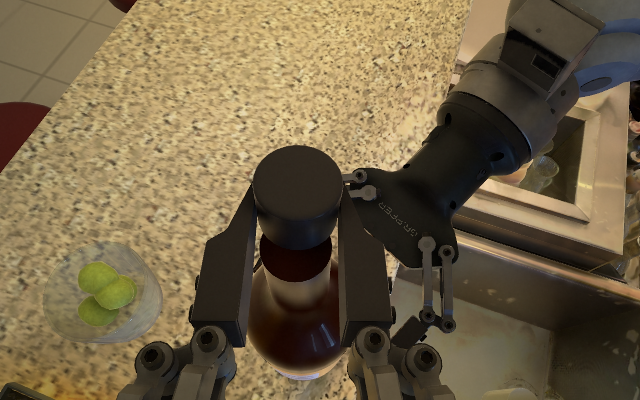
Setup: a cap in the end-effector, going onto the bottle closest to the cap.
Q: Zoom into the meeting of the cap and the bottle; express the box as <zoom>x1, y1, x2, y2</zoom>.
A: <zoom>190, 100, 410, 320</zoom>
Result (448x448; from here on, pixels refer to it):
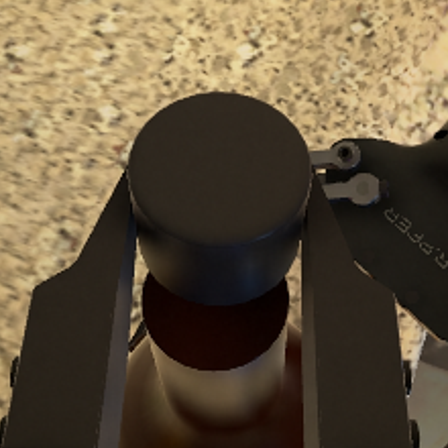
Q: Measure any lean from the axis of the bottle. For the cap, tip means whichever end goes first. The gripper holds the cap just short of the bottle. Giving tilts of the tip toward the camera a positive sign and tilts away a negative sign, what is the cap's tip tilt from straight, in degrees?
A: +5°
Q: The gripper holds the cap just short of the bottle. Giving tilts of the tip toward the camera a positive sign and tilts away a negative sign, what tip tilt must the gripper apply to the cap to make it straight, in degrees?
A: -5°
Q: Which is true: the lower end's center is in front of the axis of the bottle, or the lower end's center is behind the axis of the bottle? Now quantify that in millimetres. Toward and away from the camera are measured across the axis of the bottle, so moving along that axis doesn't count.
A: Behind, 12 mm
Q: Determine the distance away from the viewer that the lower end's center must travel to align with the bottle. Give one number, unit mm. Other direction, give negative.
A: -12
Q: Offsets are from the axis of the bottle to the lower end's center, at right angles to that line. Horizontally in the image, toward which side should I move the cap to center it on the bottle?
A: The left.
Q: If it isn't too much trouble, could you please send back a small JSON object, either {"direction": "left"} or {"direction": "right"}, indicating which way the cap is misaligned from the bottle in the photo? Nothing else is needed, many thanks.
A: {"direction": "right"}
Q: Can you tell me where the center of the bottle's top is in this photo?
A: (215, 296)
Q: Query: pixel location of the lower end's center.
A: (219, 230)
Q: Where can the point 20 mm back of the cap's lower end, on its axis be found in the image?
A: (220, 174)
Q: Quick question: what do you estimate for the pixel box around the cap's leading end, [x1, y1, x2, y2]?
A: [138, 163, 300, 305]
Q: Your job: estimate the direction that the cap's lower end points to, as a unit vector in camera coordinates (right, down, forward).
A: [-0.05, 0.50, 0.86]
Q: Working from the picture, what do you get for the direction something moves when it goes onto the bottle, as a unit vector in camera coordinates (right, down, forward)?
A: [-0.02, 0.43, 0.90]
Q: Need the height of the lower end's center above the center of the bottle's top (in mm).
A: 3 mm
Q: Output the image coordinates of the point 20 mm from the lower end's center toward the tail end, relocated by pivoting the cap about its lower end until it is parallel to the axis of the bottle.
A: (216, 183)
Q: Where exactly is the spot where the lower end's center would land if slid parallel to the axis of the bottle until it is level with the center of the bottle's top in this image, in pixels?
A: (219, 237)
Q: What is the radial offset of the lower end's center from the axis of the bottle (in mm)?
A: 12 mm
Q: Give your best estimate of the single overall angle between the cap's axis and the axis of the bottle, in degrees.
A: 5°
